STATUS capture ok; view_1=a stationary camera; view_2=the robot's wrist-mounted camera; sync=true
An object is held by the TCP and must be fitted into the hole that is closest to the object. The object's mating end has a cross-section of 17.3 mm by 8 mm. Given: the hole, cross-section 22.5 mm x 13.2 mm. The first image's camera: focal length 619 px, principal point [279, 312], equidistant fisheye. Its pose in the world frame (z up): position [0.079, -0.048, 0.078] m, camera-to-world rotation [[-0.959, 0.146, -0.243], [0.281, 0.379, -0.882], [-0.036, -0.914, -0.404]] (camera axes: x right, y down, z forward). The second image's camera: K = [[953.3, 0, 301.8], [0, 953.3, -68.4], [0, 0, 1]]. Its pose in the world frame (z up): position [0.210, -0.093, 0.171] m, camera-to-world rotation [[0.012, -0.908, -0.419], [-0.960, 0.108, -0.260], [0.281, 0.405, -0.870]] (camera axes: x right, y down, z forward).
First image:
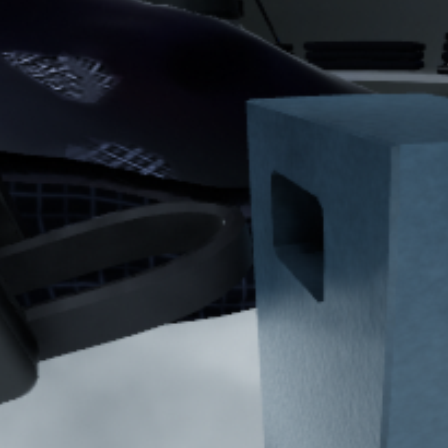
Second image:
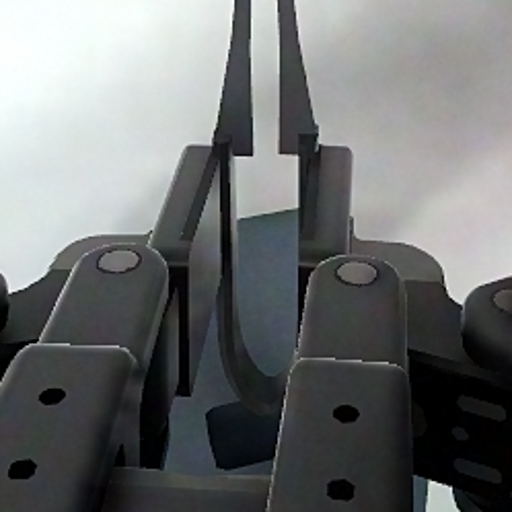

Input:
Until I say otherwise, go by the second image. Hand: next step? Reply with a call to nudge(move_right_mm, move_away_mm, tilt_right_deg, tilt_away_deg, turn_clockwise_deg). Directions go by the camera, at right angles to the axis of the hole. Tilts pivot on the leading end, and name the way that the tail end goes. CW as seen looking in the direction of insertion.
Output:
nudge(0.1, 0.3, 0, -9, -20)
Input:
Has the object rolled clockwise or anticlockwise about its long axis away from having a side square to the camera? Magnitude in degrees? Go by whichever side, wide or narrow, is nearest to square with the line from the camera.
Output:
Clockwise, 6°
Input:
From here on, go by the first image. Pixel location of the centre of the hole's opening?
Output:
[294, 231]
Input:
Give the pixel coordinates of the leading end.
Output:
[248, 235]
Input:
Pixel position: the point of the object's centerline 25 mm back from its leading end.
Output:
[60, 288]
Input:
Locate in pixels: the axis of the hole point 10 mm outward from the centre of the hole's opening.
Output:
[219, 240]
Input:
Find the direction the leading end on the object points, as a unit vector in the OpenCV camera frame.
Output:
[0.95, -0.27, 0.15]
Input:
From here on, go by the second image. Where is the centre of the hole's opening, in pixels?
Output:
[270, 425]
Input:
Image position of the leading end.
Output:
[269, 402]
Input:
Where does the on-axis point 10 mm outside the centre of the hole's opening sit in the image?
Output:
[269, 386]
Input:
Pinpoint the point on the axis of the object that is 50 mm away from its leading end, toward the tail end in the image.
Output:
[266, 150]
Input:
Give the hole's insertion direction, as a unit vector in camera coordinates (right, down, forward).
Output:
[-0.01, 0.91, 0.42]
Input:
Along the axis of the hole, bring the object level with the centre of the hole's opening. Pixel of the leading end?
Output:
[269, 427]
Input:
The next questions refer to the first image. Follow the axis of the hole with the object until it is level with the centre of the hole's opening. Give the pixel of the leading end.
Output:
[295, 229]
